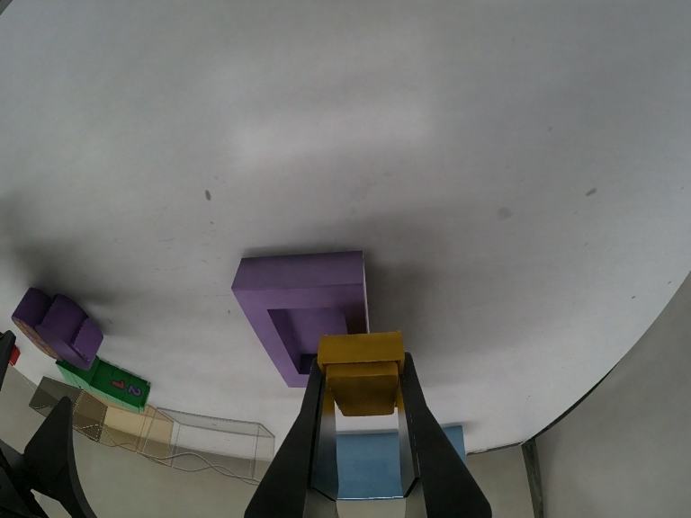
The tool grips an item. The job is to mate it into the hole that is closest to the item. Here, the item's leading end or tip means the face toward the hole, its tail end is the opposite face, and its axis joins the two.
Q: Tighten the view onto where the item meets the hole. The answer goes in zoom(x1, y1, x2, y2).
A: zoom(130, 130, 500, 500)
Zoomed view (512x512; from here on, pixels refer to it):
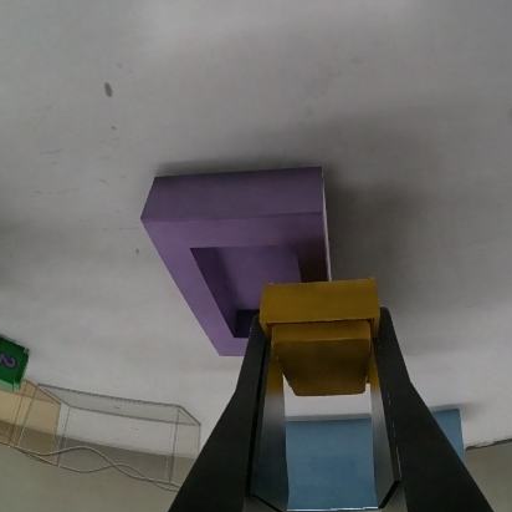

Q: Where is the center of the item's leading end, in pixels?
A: (324, 307)

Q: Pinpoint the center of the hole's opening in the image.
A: (258, 300)

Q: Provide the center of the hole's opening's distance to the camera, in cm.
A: 15.9 cm

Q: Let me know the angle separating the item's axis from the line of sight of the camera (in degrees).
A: 64 deg

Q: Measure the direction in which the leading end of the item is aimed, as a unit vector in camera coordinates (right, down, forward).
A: [0.01, -0.72, 0.69]

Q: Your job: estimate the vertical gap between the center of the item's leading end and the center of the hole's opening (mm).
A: 5.4 mm

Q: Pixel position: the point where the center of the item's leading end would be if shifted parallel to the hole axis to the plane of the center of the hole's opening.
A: (324, 294)

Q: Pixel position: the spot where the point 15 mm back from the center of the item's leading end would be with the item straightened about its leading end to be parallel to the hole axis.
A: (325, 347)

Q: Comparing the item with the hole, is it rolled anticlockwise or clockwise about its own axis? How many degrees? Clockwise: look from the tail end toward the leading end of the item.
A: 0 deg

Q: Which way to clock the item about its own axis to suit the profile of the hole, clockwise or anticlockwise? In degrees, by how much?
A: 0 deg

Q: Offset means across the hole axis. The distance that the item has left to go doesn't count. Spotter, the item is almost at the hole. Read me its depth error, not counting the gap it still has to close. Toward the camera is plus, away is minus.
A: +5.8 mm

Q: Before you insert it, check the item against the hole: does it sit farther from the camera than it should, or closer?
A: Closer

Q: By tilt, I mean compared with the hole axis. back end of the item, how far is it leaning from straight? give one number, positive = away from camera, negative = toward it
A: +3°

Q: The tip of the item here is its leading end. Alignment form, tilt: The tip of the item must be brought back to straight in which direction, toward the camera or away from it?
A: The tip must be brought back 3° away from the camera.

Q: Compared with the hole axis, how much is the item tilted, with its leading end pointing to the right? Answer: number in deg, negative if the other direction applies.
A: -1
